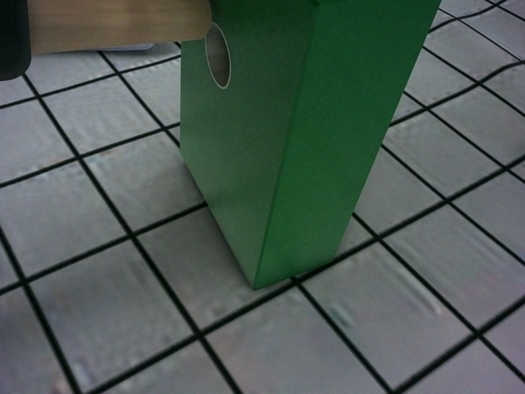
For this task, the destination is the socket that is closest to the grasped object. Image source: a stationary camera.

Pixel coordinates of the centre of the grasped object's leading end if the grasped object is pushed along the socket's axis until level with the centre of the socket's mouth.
(211, 13)
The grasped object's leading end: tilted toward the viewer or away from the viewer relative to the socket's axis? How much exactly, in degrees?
12° away
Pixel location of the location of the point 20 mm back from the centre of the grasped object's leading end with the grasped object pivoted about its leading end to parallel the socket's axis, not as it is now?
(129, 27)
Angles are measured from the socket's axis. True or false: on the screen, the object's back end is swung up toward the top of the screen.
True
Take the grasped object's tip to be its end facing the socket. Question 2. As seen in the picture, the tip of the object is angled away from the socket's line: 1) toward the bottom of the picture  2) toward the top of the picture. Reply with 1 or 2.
1
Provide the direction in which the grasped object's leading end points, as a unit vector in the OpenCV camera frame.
[0.80, -0.21, 0.56]
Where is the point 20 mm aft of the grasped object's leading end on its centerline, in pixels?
(132, 17)
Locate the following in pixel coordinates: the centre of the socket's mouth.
(217, 56)
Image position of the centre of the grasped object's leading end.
(202, 15)
